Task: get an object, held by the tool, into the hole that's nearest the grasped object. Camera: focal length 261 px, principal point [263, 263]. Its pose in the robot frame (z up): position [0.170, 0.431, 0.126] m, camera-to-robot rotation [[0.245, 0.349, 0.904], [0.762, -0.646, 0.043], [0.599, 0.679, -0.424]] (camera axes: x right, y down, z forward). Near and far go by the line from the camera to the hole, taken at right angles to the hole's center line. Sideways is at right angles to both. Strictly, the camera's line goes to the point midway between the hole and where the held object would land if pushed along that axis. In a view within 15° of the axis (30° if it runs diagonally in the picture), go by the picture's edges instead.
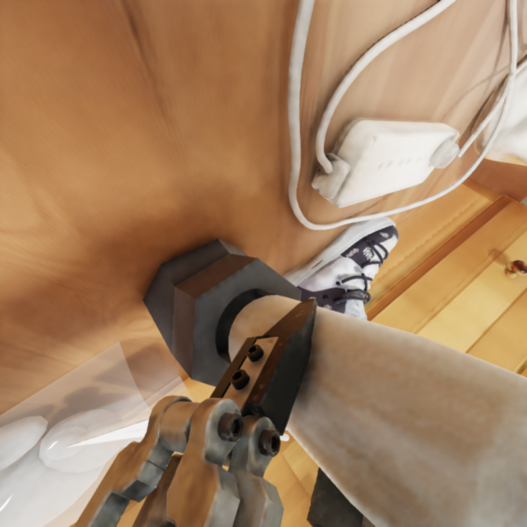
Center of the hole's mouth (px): [253, 329]
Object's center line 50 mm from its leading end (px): [318, 368]
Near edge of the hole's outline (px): [222, 311]
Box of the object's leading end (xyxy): [227, 295, 302, 379]
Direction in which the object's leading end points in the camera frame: [-0.45, -0.04, 0.89]
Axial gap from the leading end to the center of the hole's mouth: 14.6 mm
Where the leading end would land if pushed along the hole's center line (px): [254, 330]

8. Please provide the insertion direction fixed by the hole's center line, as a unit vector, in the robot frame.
[0.55, -0.34, -0.76]

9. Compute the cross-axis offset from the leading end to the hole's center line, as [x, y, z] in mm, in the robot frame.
[-0.8, -0.2, -0.4]

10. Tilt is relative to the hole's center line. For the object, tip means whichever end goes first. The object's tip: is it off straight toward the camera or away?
Away, by 10°.
